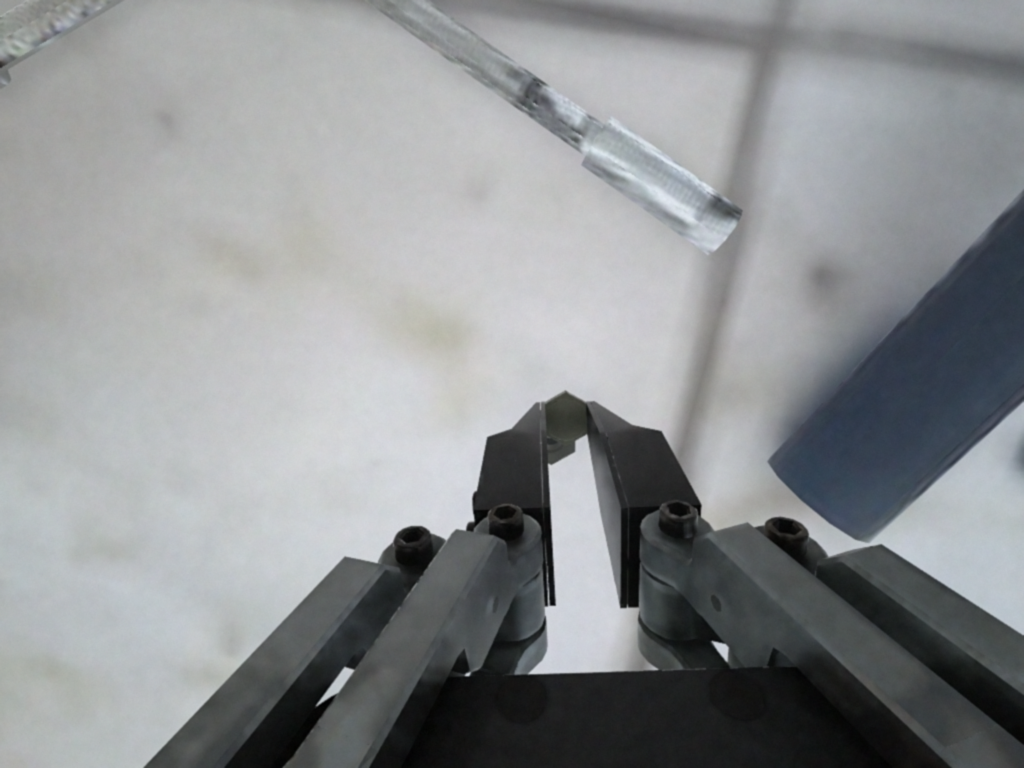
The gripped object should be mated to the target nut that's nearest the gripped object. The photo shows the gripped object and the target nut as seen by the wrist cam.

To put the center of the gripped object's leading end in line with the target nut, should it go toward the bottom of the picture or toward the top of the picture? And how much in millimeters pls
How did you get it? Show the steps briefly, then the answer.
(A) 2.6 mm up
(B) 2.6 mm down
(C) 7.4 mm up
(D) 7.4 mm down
Leading end at [565, 416], target nut at [551, 439]
Gap along the axis ≈ 3.0 mm
Pushed straight on, it lands at [564, 414]
Its miss has a component of 25.2 px toward the top of the picture
Scale that way ≈ 3.4 px/mm
Offset = 25.2 / 3.4 = 7.4 mm
So: D
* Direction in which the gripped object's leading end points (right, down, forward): [0.05, -0.15, 0.99]
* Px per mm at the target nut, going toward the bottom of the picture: 3.4
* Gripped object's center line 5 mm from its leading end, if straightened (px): [566, 420]
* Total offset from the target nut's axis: 8.3 mm
